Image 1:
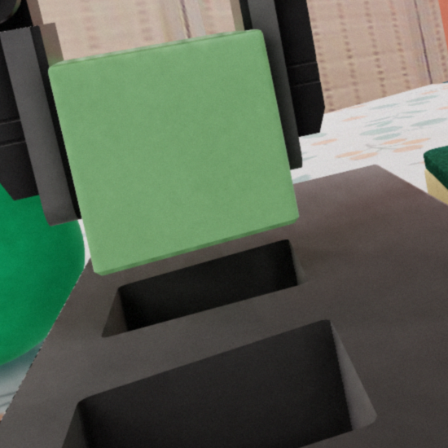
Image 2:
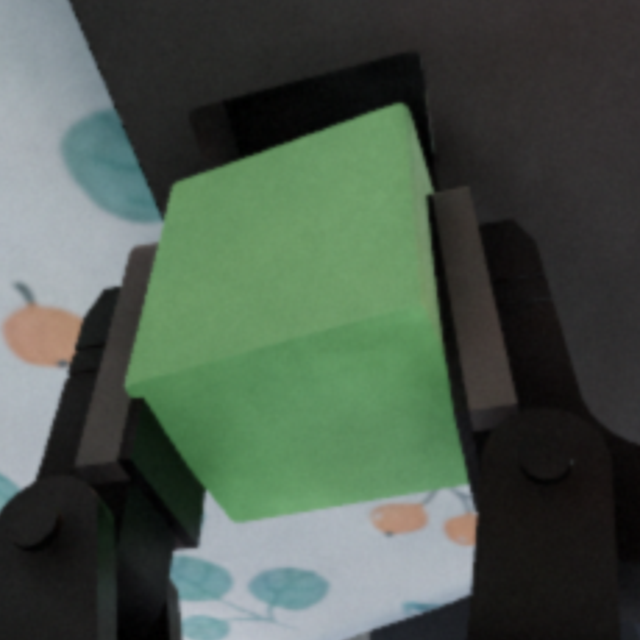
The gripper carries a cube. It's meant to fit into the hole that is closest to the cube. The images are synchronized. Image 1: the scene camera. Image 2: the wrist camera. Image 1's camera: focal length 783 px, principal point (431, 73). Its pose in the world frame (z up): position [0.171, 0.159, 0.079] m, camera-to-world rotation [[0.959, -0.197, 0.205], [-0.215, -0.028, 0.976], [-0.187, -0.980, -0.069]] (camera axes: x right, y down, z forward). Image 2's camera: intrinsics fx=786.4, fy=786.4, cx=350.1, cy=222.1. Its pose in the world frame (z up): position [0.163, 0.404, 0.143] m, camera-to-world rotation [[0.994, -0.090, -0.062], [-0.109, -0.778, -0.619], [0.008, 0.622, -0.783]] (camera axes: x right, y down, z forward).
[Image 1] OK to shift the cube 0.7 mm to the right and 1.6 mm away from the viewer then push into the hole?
No. Swing the cube's tail end 2.7° away from the viewer, pivoting on its leading end. Twist it 6.3° clockwise, as seen from its tail end. Then make that move, and push it straight in.
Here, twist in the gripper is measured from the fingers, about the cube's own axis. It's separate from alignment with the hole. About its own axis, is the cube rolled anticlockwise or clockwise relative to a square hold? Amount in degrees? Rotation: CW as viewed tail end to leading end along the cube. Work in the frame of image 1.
4.8° anticlockwise
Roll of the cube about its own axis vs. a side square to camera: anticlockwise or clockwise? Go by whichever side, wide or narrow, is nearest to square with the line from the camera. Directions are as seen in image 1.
anticlockwise
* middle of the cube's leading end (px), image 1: (192, 227)
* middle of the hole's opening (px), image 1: (207, 282)
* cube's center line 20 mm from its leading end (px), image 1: (172, 133)
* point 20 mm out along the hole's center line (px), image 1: (187, 189)
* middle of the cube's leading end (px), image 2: (320, 225)
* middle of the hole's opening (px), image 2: (323, 172)
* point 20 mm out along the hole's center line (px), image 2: (321, 248)
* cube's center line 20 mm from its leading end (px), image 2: (319, 319)
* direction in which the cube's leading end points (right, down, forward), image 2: [-0.02, -0.66, 0.75]
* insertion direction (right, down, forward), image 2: [-0.01, -0.62, 0.78]
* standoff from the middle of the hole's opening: 12.4 mm
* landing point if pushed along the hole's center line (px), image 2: (322, 180)
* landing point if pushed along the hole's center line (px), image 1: (205, 285)
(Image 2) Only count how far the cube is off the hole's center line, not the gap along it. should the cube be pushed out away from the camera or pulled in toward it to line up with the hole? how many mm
pulled in toward the camera, 1.8 mm
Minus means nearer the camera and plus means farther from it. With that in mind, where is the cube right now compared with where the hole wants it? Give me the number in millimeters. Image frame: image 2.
+1.8 mm
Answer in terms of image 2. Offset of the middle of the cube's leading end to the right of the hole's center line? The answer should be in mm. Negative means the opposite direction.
-0.2
